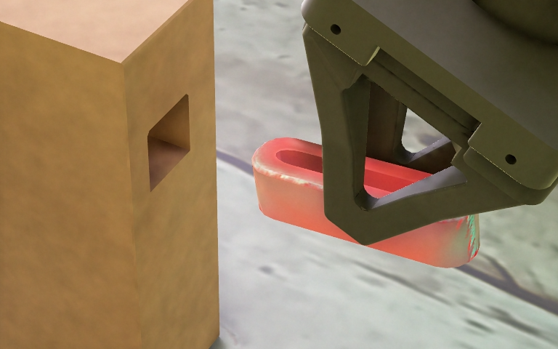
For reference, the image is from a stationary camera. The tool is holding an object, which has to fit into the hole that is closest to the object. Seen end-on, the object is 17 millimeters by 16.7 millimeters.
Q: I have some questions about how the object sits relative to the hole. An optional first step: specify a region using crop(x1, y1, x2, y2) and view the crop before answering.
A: crop(80, 0, 350, 270)
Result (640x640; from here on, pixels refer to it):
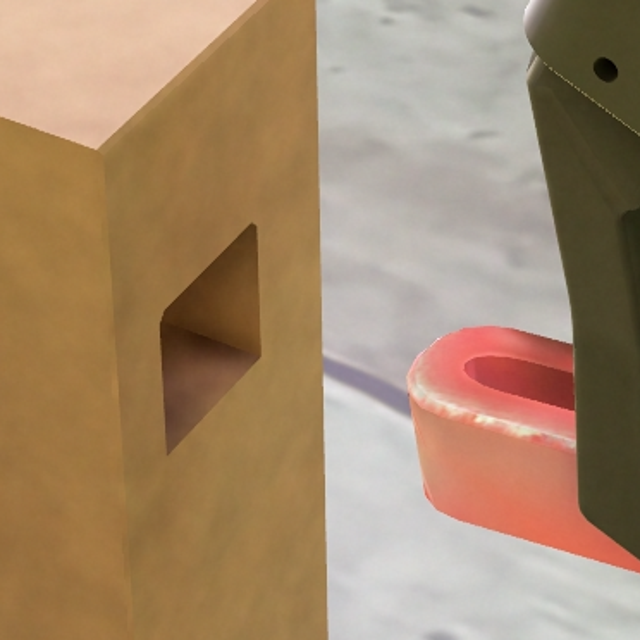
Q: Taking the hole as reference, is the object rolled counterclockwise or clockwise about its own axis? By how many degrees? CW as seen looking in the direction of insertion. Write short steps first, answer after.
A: Across its leading end, its midline runs from (404, 429) to (445, 380)
Matched to the hole, that would run from (404, 428) to (446, 382)
So it's rolled about 3° counterclockwise
So: Counterclockwise, 3 deg
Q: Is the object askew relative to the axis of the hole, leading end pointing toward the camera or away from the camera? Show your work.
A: If it were straight, the object would be seen about 68° from end-on
It's seen about 63° from end-on
Its rear end leans 68 - 63 = 5° toward the camera, so its leading end points away from the camera
So: Away
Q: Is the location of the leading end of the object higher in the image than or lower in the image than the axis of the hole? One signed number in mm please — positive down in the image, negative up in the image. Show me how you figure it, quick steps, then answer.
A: Leading end at (425, 404), hole at (211, 336)
Gap along the axis ≈ 29.7 mm
Pushed straight in, it lands at (210, 327)
Its miss has a component of 8.9 px up in the image
Scale that way ≈ 8.3 px/mm
Offset = 8.9 / 8.3 = 1.1 mm
So: -1.1
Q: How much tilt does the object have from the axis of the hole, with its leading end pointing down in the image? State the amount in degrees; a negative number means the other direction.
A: 4
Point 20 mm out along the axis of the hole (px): (354, 388)
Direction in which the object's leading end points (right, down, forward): [-0.86, -0.24, 0.45]
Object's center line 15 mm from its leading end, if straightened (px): (537, 445)
